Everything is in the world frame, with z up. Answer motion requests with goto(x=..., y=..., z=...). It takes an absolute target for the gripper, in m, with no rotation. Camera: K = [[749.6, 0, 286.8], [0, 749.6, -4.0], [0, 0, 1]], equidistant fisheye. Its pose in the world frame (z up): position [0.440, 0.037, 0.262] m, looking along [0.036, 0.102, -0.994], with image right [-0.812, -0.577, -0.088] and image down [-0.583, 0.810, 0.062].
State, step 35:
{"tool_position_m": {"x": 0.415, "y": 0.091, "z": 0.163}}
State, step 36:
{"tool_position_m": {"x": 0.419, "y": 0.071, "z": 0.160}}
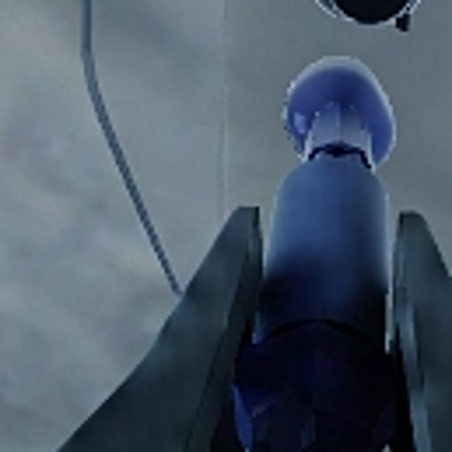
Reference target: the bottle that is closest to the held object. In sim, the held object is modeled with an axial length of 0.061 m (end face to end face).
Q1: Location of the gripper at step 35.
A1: {"x": 0.415, "y": 0.091, "z": 0.163}
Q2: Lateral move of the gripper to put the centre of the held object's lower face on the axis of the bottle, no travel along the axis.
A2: goto(x=0.417, y=0.073, z=0.160)
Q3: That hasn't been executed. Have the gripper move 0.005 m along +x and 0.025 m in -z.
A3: goto(x=0.424, y=0.071, z=0.135)
